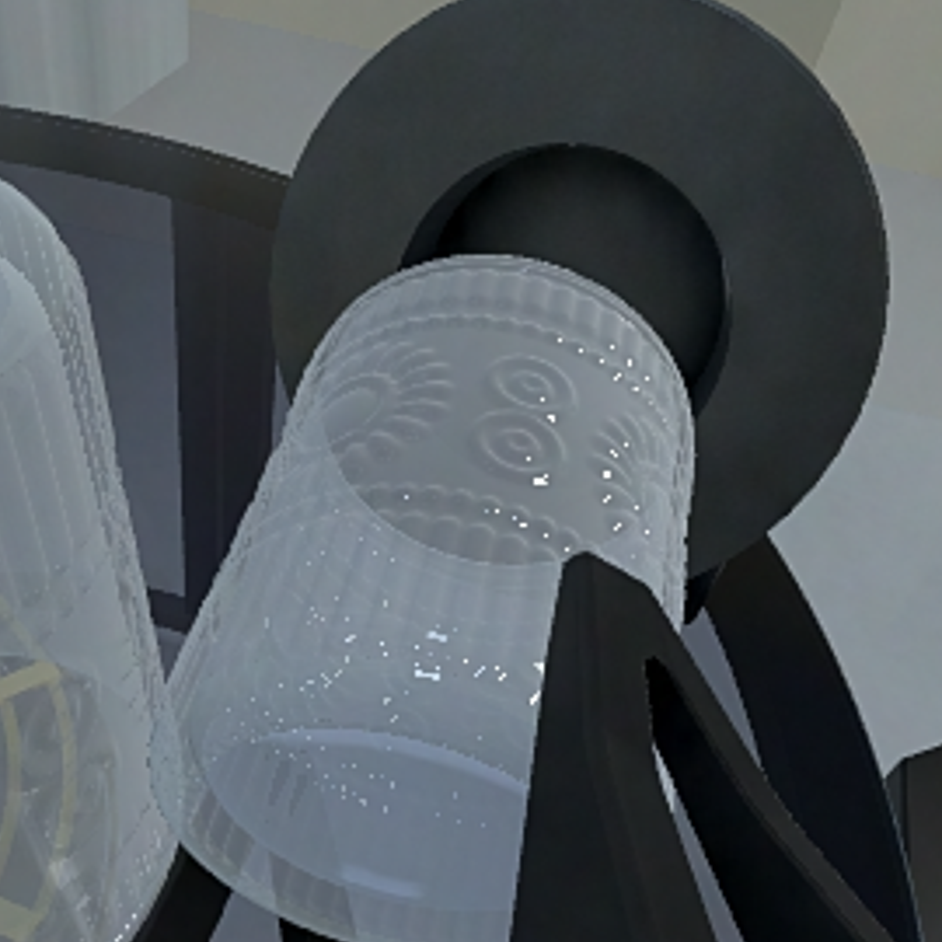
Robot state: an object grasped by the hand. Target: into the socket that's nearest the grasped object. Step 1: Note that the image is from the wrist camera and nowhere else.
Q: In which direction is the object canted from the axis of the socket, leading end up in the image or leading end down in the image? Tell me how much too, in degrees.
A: Up, 19°
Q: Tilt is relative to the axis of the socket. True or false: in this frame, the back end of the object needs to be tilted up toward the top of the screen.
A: True
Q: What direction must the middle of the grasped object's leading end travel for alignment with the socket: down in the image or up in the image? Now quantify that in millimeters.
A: Up, 13.7 mm
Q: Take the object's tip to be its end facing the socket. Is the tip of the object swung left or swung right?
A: It's swung left.
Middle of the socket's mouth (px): (553, 328)
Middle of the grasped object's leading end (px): (494, 433)
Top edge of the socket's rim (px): (563, 142)
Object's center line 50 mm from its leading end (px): (451, 606)
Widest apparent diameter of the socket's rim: 347 px
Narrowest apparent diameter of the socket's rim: 338 px
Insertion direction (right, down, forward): [0.24, -0.39, 0.89]
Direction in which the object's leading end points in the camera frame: [0.19, -0.68, 0.71]
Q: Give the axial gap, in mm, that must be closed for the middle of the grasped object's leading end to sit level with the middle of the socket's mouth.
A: Unclear from nearly end-on: probably 38 to 63 mm. A look from the side would help.
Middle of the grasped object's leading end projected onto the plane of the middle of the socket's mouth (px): (527, 382)
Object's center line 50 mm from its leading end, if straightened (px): (436, 520)
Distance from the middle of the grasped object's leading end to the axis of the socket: 14.8 mm
